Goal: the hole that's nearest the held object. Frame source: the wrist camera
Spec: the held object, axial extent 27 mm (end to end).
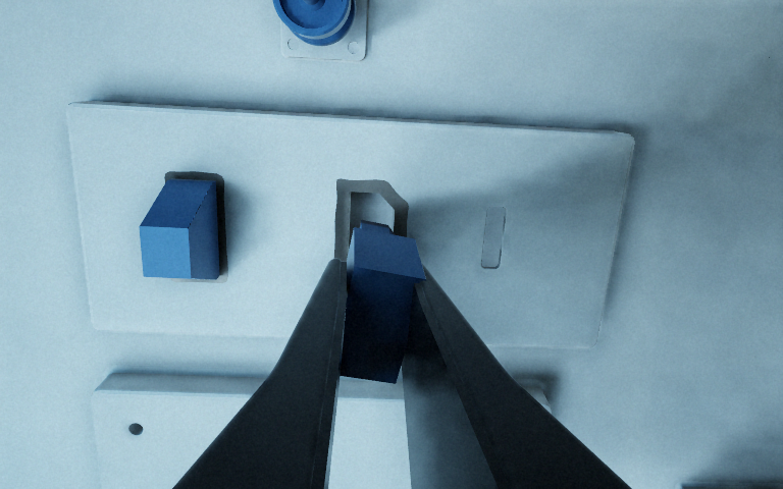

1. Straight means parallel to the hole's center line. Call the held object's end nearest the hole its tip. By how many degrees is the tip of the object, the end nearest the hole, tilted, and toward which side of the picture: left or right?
2° to the left

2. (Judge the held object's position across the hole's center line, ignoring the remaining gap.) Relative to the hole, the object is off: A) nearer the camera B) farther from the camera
B

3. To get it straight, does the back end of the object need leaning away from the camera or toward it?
Toward the camera
